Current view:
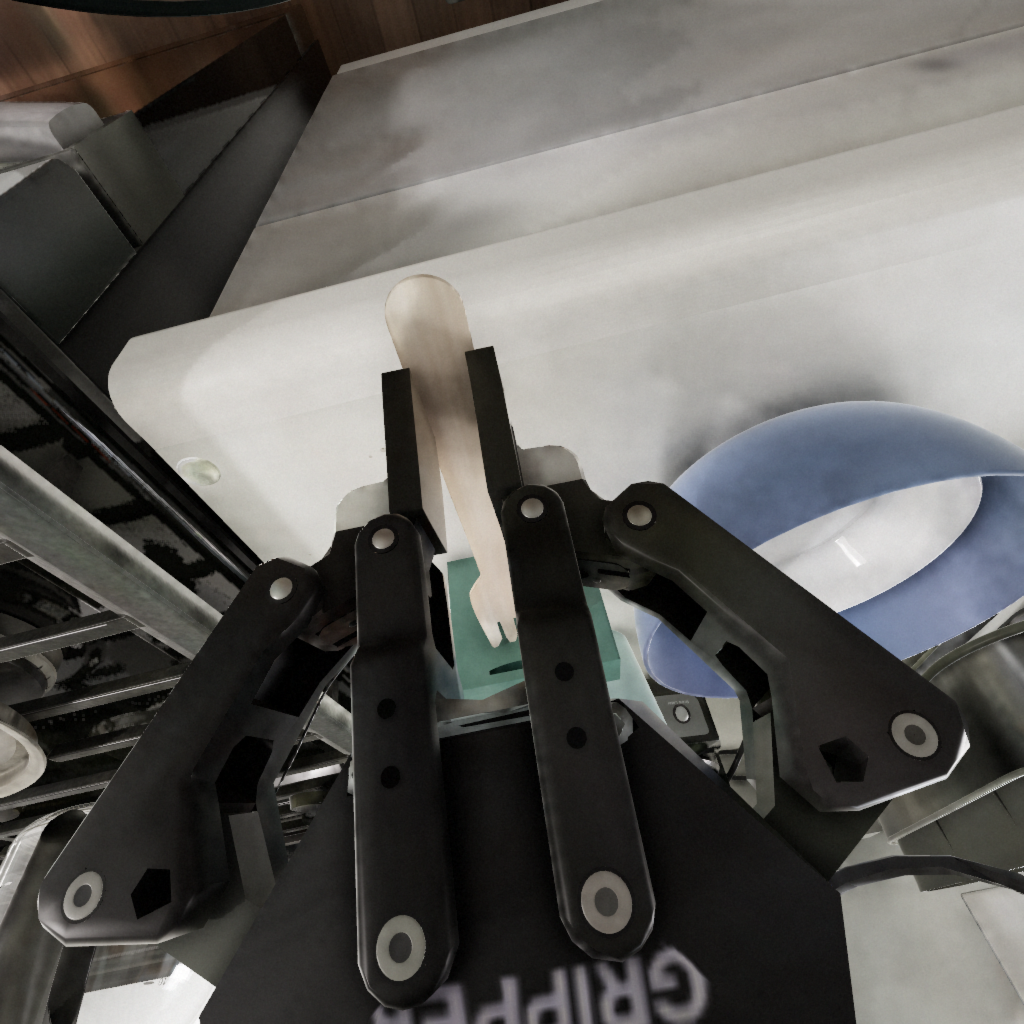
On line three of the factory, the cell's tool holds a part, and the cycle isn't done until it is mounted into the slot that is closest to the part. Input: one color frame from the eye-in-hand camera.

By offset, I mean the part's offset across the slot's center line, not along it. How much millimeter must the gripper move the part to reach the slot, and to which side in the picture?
3 mm to the left

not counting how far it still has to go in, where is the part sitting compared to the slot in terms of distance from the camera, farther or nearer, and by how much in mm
farther, 10 mm

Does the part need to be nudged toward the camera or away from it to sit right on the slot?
Toward it

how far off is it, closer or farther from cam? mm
farther, 10 mm
